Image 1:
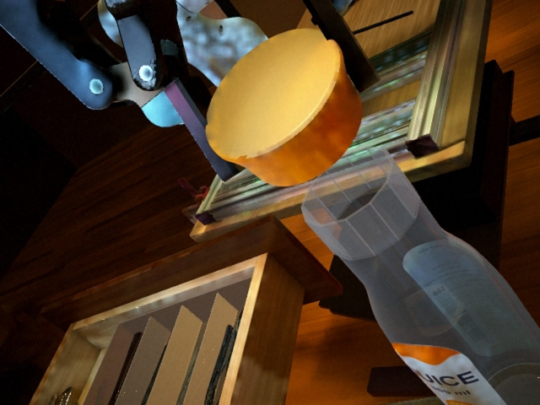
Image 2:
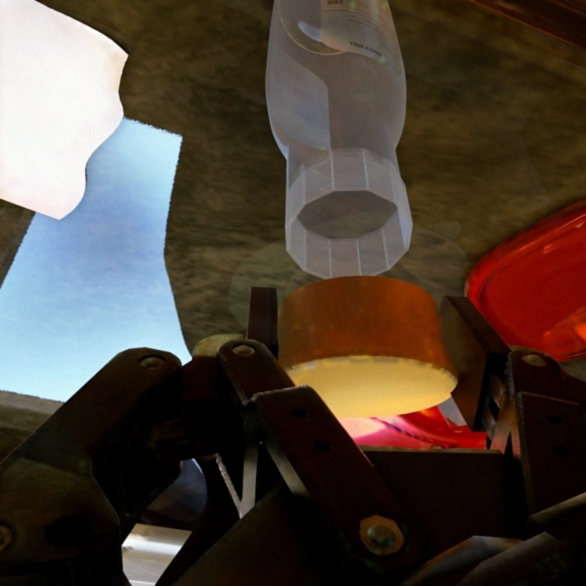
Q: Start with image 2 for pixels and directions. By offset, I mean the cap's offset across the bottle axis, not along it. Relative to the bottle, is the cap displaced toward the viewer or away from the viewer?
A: Away from the viewer
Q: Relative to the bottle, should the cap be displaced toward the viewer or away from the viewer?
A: Toward the viewer
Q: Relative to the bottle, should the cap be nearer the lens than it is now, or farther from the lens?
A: Nearer
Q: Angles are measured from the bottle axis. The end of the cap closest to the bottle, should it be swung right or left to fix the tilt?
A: It should be swung left.
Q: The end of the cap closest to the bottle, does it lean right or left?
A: It leans right.
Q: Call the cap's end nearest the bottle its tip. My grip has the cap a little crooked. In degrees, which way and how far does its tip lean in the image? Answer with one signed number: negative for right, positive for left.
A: -2.1°
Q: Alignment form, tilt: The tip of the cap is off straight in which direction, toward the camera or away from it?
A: The tip is off straight by 15.0° toward the camera.
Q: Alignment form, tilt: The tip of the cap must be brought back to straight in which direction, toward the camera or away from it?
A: The tip must be brought back 15.0° away from the camera.
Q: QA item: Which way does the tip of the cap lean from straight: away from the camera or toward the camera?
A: The tip leans 15.0° toward the camera.
